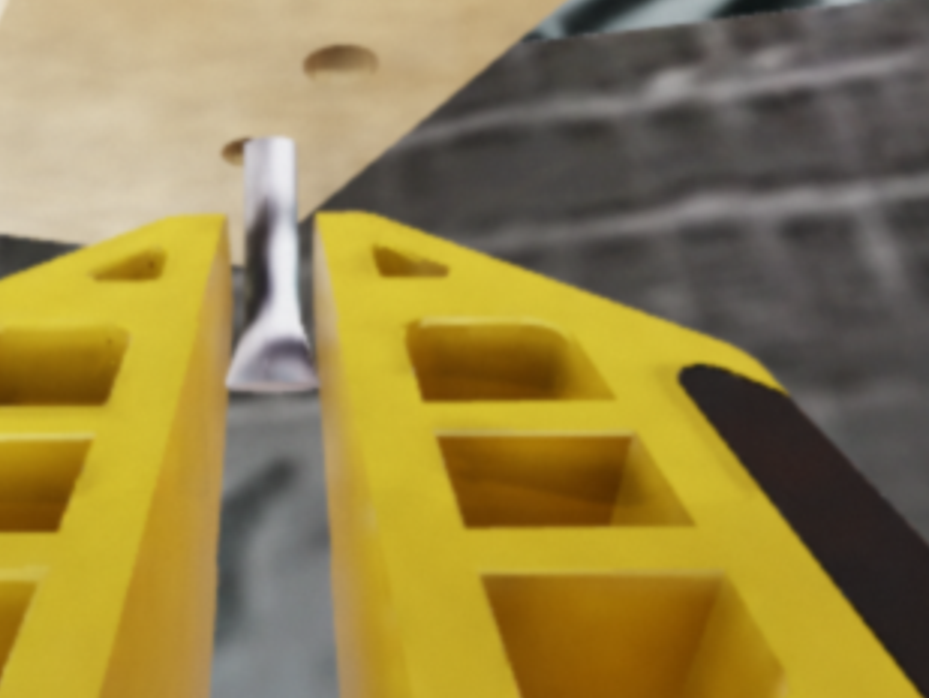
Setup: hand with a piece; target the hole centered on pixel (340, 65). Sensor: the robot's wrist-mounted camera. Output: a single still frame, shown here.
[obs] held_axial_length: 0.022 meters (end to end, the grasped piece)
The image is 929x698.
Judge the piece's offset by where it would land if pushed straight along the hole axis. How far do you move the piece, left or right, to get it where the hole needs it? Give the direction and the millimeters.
7 mm right
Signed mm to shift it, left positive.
-7 mm
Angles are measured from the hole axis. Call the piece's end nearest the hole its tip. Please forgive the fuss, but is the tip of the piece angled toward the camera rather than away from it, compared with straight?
Yes
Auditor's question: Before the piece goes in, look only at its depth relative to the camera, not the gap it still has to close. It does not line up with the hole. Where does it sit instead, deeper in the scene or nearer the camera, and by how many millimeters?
Deeper in the scene, 2 mm
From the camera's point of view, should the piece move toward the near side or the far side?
Toward the near side.
